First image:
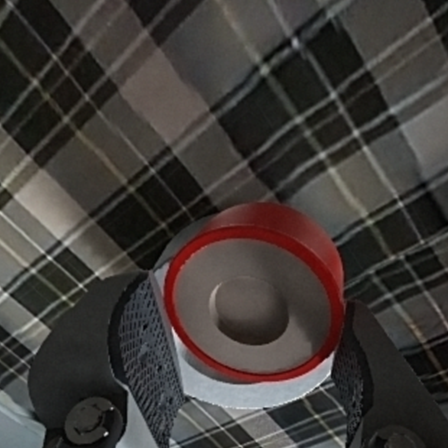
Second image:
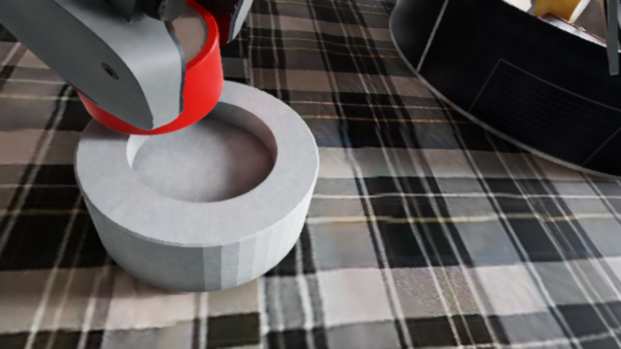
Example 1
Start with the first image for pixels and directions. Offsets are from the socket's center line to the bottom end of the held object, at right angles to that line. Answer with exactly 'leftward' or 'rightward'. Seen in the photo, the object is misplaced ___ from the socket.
rightward
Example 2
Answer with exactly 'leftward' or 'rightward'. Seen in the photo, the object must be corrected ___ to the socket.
leftward
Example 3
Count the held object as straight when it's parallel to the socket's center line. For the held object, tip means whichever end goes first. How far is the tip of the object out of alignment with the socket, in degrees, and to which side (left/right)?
9.3 degrees, right
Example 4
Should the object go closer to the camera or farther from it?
Farther
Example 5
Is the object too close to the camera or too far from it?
Too close
